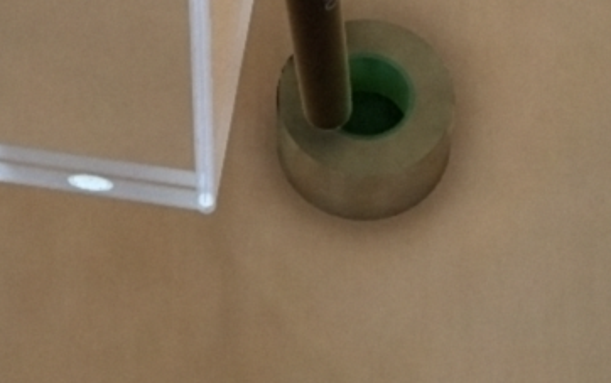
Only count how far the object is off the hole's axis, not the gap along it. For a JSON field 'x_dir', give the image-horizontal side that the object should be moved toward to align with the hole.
right
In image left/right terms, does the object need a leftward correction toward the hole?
No
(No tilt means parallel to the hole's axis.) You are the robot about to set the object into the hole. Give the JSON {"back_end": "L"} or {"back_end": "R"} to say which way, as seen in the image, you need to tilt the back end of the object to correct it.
{"back_end": "R"}
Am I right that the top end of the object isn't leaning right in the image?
Yes
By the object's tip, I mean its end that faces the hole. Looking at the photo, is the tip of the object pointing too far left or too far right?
It's pointing too far right.
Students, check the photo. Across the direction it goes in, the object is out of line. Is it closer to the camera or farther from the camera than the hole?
Closer
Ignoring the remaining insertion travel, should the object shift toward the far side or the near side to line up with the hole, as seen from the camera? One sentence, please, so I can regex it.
It should shift toward the far side.
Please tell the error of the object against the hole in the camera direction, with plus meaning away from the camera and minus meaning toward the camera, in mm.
-4 mm
